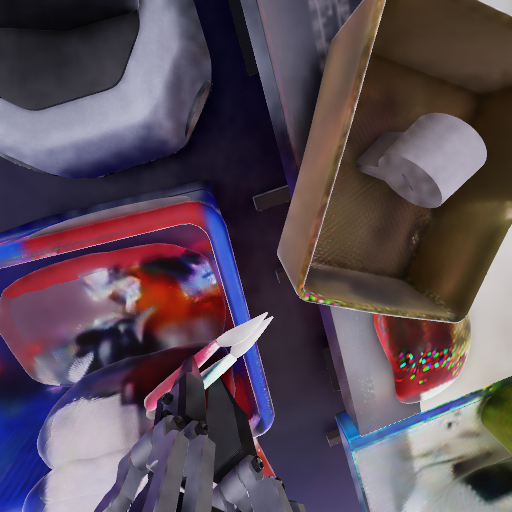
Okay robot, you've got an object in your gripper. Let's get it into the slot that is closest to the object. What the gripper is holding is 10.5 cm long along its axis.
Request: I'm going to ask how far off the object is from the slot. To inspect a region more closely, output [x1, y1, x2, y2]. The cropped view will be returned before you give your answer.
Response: [200, 110, 470, 380]
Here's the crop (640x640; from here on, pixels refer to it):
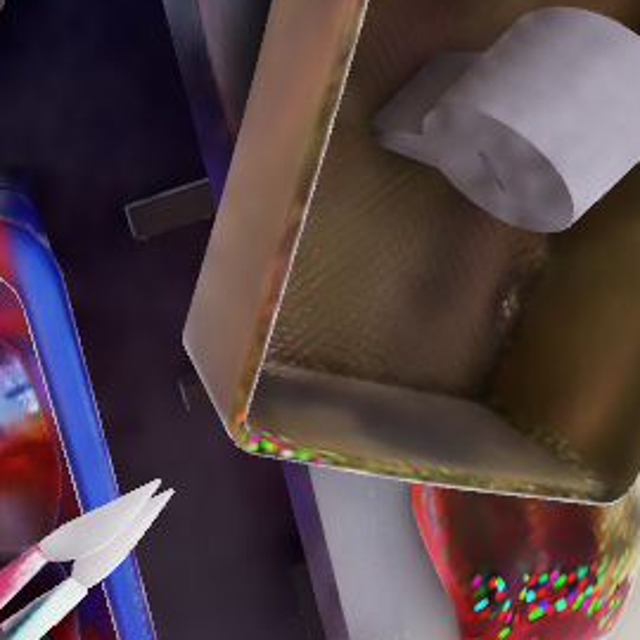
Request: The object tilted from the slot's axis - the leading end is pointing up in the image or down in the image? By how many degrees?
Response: 4° down
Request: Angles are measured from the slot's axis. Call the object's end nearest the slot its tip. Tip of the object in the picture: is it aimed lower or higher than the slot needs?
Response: lower
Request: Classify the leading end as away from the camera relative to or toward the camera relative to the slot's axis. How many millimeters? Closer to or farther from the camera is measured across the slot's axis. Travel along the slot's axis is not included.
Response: 5 mm away
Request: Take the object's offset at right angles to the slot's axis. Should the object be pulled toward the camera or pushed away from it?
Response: pulled
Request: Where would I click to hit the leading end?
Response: (166, 484)
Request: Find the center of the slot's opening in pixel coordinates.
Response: (492, 171)
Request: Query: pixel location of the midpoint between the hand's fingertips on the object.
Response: (4, 606)
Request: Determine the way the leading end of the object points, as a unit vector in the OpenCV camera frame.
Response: [0.74, -0.66, -0.13]
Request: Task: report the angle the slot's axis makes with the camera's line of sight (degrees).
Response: 66
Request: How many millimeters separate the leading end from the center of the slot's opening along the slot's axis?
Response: 107 mm
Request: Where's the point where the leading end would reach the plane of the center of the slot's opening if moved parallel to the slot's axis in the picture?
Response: (484, 176)
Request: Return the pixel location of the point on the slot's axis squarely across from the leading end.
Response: (164, 489)
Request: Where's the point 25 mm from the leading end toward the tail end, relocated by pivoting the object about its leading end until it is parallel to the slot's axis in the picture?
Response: (99, 550)
